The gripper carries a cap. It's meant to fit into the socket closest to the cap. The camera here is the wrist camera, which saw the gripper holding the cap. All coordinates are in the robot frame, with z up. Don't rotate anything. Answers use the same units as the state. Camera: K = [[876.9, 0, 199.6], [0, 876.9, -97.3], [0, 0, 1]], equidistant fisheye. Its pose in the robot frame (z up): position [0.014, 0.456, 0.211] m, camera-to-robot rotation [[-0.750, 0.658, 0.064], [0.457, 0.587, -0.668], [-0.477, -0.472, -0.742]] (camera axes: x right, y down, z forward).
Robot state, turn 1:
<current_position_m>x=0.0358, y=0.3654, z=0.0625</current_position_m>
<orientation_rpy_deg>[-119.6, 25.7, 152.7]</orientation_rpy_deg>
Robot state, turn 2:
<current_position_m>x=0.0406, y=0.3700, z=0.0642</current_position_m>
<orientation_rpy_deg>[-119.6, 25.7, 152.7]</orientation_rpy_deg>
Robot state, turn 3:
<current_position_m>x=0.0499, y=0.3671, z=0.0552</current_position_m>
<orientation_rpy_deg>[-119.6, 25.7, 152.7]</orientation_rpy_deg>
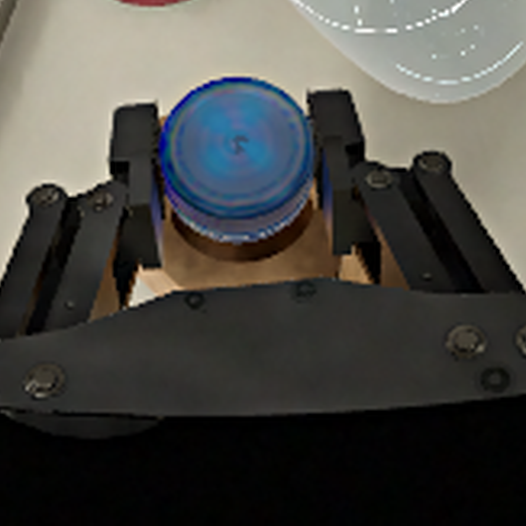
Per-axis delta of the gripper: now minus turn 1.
x=0.0141, y=0.0017, z=-0.0073
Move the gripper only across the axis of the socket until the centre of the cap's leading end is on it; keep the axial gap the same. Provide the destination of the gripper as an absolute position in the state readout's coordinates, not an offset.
x=0.0503, y=0.3689, z=0.0553
